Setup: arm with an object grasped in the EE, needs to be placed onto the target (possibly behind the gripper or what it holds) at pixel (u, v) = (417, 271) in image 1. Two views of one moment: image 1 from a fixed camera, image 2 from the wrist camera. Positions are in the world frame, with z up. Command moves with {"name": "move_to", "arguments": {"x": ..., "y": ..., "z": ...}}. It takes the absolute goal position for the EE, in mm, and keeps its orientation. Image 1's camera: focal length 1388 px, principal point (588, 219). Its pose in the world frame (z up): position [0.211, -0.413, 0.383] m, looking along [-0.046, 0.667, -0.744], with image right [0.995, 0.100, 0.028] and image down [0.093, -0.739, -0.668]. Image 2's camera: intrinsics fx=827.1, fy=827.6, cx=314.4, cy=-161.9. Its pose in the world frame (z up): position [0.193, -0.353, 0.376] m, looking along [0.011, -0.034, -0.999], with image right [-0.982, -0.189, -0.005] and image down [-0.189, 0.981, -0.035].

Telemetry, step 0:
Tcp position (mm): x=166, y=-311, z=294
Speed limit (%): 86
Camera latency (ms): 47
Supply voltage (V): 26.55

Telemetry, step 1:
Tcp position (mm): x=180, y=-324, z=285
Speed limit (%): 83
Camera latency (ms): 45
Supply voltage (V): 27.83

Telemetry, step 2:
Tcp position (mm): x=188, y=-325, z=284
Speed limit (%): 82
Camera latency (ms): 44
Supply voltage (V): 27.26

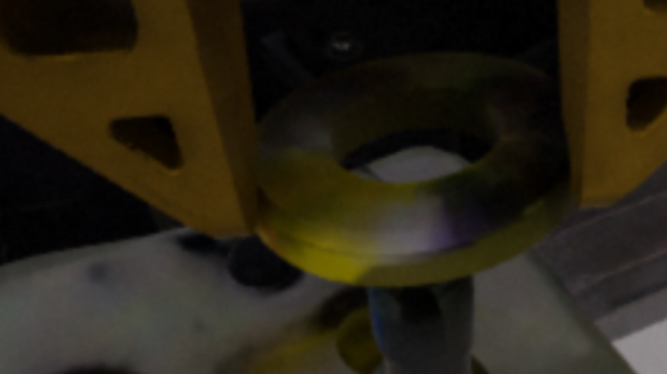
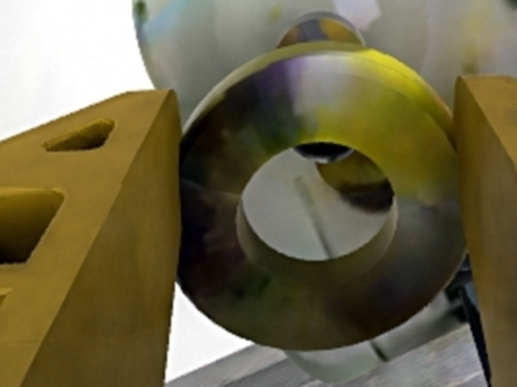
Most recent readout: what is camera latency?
44 ms
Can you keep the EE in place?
{"name": "move_to", "arguments": {"x": 188, "y": -325, "z": 284}}
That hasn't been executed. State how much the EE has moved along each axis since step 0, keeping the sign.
x=22, y=-14, z=-10
